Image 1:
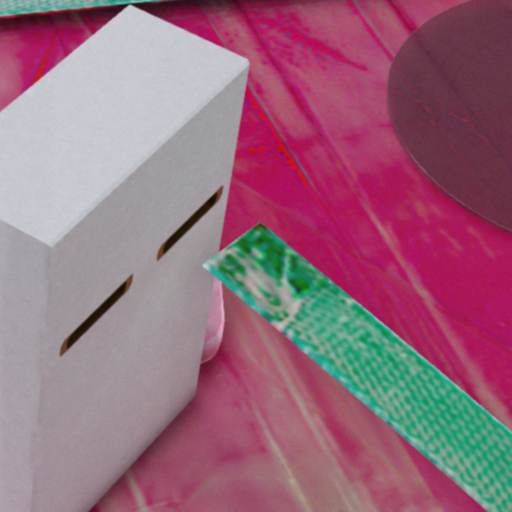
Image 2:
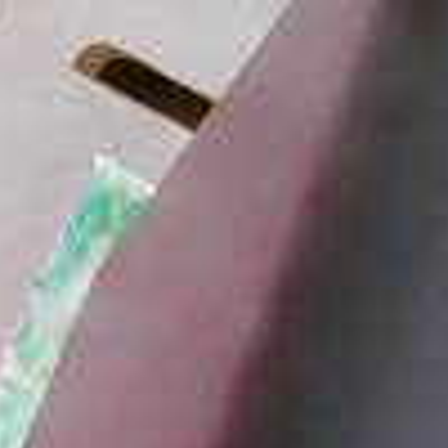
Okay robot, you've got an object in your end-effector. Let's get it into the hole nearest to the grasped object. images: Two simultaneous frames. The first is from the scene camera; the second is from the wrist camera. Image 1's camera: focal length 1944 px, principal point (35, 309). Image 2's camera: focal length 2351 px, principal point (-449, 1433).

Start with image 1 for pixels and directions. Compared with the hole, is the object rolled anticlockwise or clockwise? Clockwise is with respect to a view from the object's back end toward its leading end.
anticlockwise
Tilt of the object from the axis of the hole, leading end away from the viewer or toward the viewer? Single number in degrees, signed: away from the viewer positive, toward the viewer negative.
-2
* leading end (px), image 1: (231, 243)
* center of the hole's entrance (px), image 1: (190, 222)
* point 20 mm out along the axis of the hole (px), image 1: (287, 271)
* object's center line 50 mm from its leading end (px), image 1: (445, 435)
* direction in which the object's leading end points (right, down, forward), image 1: [-0.69, -0.65, 0.31]
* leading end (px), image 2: (185, 214)
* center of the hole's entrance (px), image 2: (208, 118)
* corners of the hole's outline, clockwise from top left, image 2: (114, 50), (320, 159), (297, 184), (94, 77)
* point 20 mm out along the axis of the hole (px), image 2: (155, 343)
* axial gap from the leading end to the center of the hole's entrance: 8.7 mm
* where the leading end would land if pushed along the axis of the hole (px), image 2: (208, 119)
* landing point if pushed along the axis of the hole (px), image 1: (190, 222)
